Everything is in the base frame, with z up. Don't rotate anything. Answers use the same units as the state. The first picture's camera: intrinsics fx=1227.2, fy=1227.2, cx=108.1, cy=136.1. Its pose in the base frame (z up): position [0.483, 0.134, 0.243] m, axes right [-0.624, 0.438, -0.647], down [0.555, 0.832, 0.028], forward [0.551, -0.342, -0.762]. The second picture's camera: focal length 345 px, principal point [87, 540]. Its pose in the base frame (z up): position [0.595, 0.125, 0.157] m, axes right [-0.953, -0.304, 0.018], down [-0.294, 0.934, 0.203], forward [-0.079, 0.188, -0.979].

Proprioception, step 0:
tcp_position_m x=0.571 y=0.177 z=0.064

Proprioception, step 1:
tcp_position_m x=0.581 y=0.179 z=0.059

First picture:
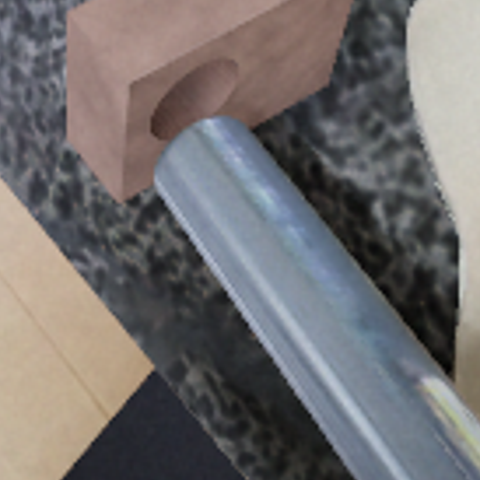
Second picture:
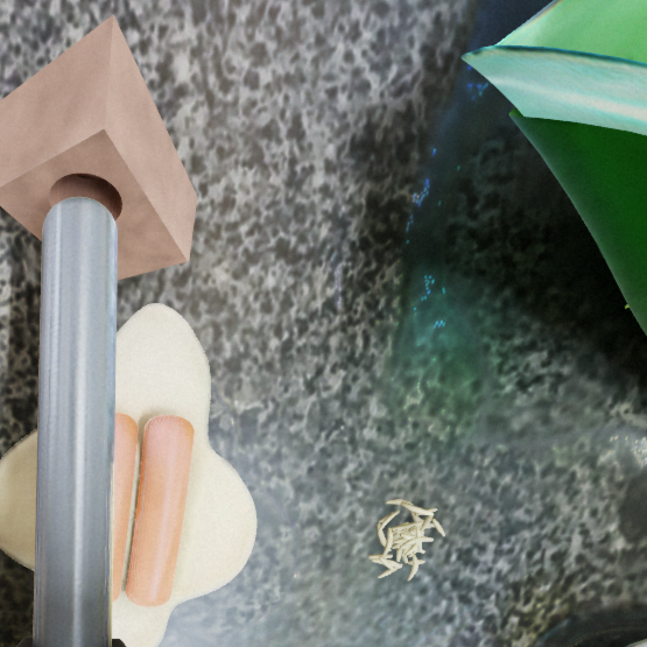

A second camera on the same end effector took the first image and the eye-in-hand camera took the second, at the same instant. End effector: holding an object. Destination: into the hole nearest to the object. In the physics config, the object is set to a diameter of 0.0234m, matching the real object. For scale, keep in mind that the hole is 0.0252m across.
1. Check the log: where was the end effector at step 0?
x=0.571 y=0.177 z=0.064
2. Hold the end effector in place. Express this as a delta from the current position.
x=0.000 y=0.000 z=0.000
